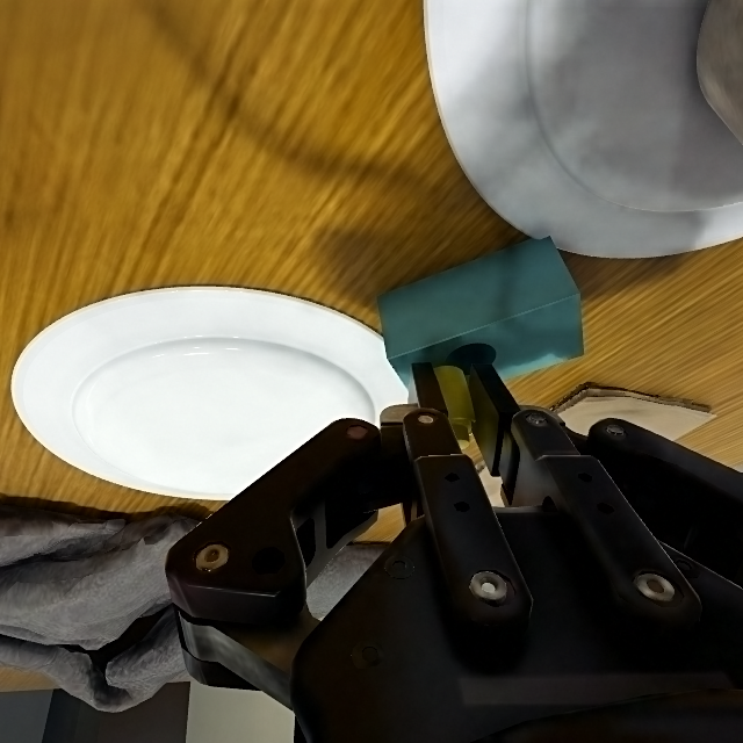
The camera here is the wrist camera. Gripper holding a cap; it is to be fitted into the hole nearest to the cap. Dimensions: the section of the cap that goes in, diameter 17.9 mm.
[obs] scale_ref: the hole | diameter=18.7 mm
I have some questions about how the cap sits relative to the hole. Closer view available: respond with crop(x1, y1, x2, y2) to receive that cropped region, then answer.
crop(360, 310, 530, 480)
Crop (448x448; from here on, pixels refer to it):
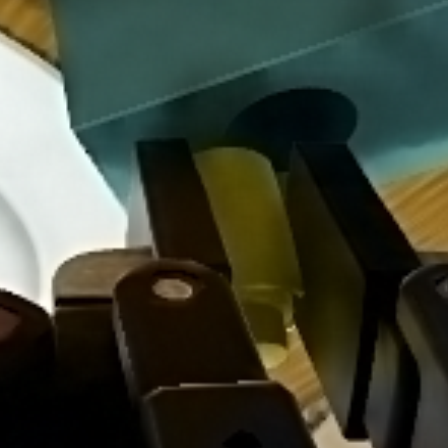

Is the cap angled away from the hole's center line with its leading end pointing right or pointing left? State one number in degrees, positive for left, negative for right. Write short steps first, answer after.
Leading end at [216, 176]
10 mm back along its center line: [228, 240]
If it were straight, that would be at [231, 237]
The difference has a component of 4.0 px left
At about 7.53 px/mm, that's 4.0 / 7.53 = 0.5 mm
Its back end leans asin(0.5 / 10) = 3° that way, so its leading end points right
Final answer: -3

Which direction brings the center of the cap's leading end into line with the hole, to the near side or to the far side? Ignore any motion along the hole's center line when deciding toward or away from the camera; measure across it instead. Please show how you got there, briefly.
Leading end at [216, 176], hole at [290, 132]
Gap along the axis ≈ 2.8 mm
Pushed straight in, it lands at [212, 160]
Its miss has a component of 7.3 px to the far side
Scale that way ≈ 4.19 px/mm
Offset = 7.3 / 4.19 = 1.7 mm
Final answer: near side

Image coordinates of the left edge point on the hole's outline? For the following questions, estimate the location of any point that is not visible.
[223, 149]

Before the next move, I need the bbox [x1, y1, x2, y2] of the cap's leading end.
[161, 145, 272, 205]

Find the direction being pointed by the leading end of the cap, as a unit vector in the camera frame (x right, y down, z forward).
[-0.08, -0.84, 0.53]
